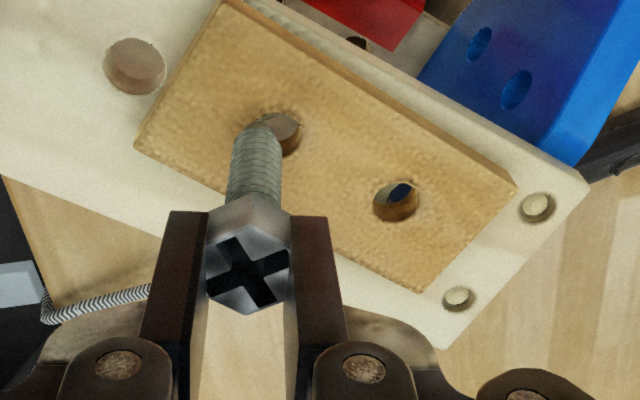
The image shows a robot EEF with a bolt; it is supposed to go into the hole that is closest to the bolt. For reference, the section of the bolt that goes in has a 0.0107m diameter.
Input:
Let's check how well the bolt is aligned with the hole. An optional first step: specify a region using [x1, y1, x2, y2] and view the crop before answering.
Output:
[180, 50, 380, 250]
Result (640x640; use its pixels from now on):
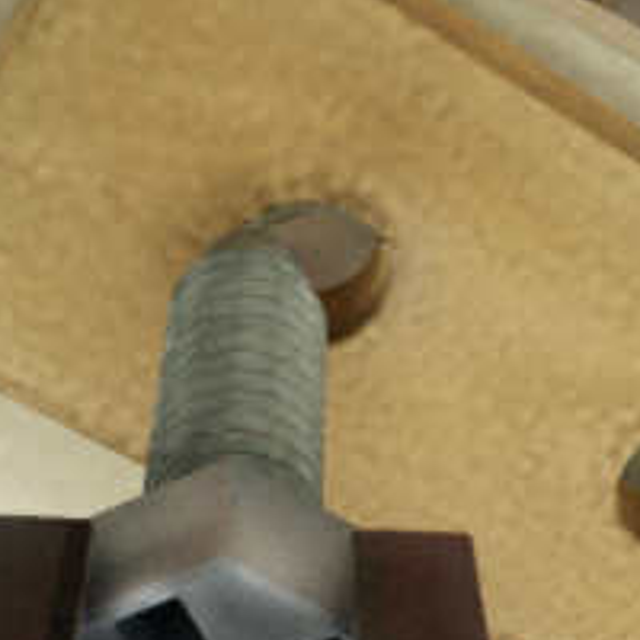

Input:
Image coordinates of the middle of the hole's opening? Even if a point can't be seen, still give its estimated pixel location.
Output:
(307, 277)

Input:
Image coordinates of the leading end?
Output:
(251, 269)

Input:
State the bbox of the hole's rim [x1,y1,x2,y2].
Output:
[224, 202, 389, 350]

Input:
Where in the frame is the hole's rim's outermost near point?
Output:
(303, 202)

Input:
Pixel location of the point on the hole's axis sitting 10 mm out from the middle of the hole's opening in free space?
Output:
(313, 344)

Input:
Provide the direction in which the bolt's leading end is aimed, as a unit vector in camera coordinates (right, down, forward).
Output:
[-0.04, -0.54, 0.84]

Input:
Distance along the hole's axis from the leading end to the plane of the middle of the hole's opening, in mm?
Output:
2.6 mm

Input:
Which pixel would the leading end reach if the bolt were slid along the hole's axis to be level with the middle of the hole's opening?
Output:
(251, 252)

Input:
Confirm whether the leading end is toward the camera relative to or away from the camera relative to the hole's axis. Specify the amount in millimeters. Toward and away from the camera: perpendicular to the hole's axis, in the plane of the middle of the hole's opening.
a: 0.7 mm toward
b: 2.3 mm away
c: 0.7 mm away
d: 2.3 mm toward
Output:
d

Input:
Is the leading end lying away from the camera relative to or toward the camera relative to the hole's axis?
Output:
toward

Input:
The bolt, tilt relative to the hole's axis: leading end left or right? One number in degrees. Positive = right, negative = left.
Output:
3

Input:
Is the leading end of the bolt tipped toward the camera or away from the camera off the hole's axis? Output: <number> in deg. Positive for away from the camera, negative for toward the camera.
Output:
0

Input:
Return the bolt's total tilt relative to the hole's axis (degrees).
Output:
3°
